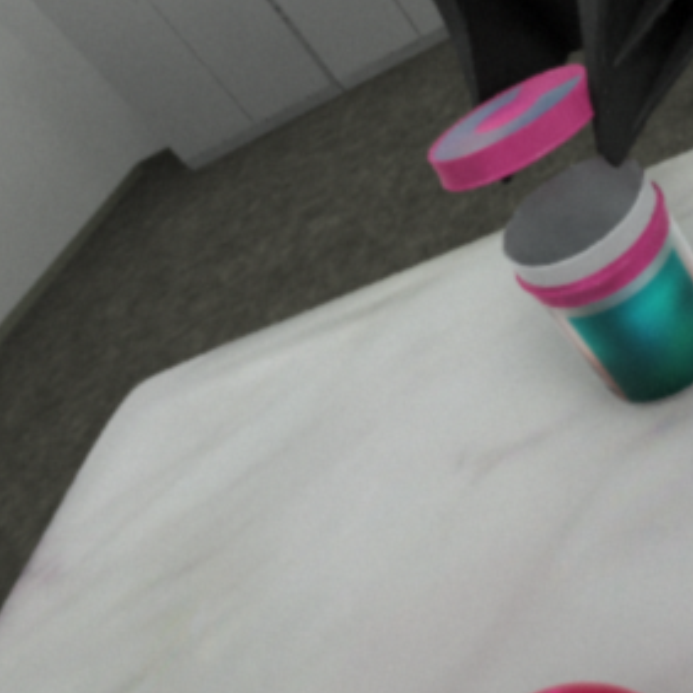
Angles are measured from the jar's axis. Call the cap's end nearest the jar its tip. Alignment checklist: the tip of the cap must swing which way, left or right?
right
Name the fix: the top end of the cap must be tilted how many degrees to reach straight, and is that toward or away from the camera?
9 degrees toward the camera
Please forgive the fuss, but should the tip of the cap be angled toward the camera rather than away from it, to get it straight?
No
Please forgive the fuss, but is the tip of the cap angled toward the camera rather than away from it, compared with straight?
Yes
